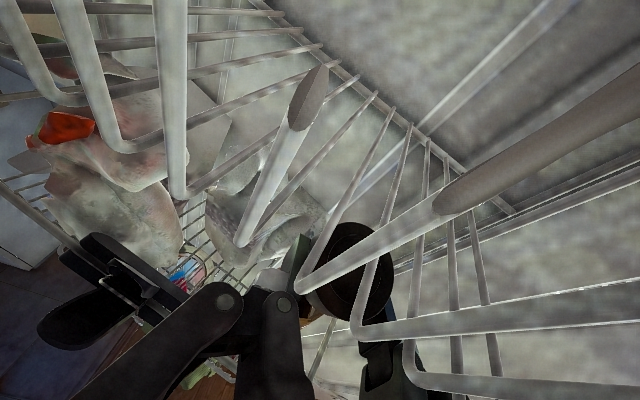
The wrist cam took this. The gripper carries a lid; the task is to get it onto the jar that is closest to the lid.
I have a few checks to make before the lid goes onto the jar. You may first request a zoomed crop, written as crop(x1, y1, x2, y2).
crop(230, 190, 390, 350)
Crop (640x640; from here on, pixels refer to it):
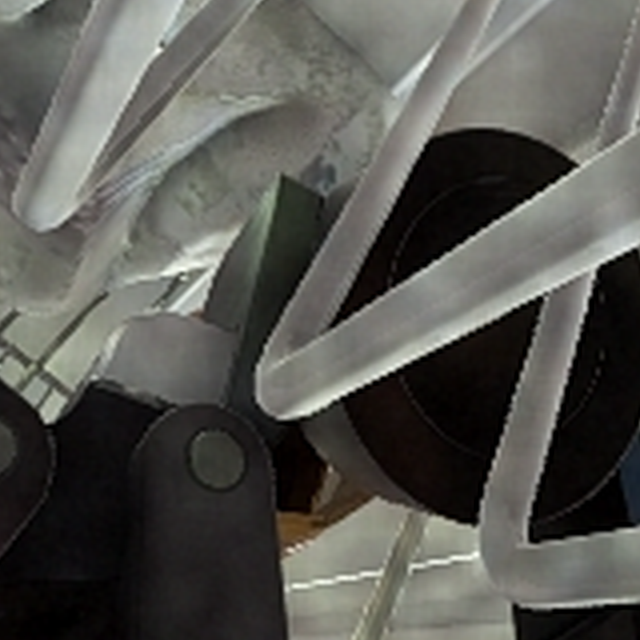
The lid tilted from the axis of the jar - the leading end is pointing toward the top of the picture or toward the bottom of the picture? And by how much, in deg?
up, 11°
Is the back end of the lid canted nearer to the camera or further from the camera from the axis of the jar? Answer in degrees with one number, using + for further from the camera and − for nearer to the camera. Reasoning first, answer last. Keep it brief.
Leading end at (431, 319)
10 mm back along its center line: (469, 316)
If it were straight, that would be at (473, 295)
The difference has a component of 12.5 px nearer to the camera
At about 6.08 px/mm, that's 12.5 / 6.08 = 2.1 mm
Its back end leans asin(2.1 / 10) = 12° that way, so its leading end points further from the camera
Final answer: -12
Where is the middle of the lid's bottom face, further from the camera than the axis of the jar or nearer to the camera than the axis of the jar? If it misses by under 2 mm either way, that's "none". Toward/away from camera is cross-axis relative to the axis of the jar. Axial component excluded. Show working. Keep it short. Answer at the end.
Leading end at (431, 319), jar at (303, 389)
Gap along the axis ≈ 33.0 mm
Pushed straight on, it lands at (322, 383)
Its miss has a component of 19.7 px further from the camera
Scale that way ≈ 5.6 px/mm
Offset = 19.7 / 5.6 = 3.5 mm
Final answer: further
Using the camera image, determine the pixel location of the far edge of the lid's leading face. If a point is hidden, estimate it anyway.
(552, 256)
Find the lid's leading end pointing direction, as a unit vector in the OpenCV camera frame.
[-0.40, 0.32, 0.86]
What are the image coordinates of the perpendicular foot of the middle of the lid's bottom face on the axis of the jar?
(411, 326)
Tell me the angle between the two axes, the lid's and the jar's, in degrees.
16°
